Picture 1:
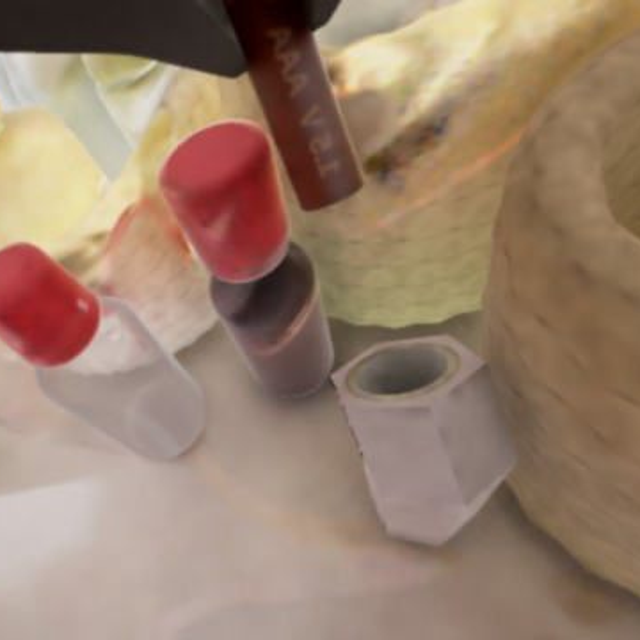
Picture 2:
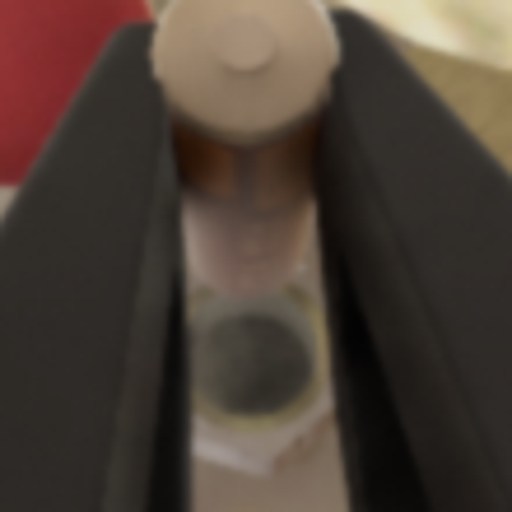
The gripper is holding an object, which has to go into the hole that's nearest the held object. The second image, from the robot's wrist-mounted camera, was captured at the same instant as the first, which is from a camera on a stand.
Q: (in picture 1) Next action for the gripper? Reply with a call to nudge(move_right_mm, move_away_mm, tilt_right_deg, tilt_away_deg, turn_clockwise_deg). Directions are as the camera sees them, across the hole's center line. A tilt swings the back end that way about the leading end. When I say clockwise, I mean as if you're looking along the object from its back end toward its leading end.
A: nudge(0.2, -3.2, 0, 2, 0)
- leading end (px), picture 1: [333, 198]
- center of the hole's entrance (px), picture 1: [398, 369]
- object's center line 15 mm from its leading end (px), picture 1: [299, 106]
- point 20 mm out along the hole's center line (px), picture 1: [359, 264]
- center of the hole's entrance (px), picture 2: [249, 350]
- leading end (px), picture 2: [246, 243]
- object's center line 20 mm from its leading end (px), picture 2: [245, 175]
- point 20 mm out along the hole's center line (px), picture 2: [249, 308]
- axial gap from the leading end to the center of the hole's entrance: 31 mm
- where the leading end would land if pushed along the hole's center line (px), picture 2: [247, 322]
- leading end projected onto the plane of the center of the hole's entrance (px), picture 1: [394, 361]
